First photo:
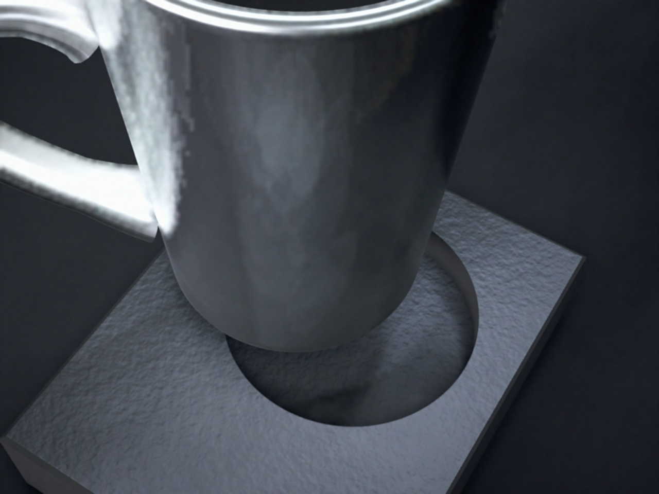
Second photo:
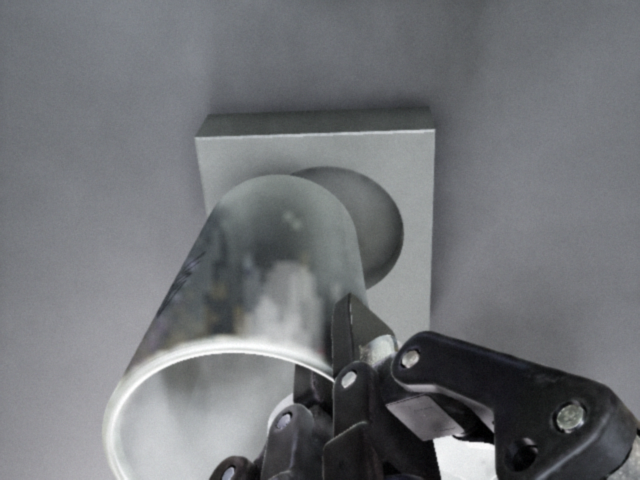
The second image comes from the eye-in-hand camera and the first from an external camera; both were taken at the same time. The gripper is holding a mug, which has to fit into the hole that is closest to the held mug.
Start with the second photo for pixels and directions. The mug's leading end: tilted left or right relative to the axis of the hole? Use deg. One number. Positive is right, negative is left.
-1
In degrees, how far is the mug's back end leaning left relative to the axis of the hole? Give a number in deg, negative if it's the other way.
-1
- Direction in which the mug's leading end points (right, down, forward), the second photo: [0.04, -0.50, 0.86]
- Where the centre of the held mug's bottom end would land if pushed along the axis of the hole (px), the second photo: (284, 229)
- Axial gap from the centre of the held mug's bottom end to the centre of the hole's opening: 11 mm
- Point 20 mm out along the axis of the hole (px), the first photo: (353, 269)
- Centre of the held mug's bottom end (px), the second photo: (281, 241)
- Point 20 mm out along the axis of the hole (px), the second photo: (325, 258)
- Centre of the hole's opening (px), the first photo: (350, 307)
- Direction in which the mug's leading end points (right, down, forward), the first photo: [-0.03, 0.54, 0.84]
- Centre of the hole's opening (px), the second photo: (327, 235)
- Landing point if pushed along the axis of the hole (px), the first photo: (296, 265)
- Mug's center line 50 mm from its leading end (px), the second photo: (271, 305)
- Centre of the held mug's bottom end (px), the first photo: (296, 244)
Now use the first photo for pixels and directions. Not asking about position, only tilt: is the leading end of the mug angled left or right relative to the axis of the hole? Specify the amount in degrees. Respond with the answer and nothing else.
Left, 1°
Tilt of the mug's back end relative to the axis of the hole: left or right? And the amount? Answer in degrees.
Right, 1°
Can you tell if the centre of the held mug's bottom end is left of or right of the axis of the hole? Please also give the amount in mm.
Left, 15 mm
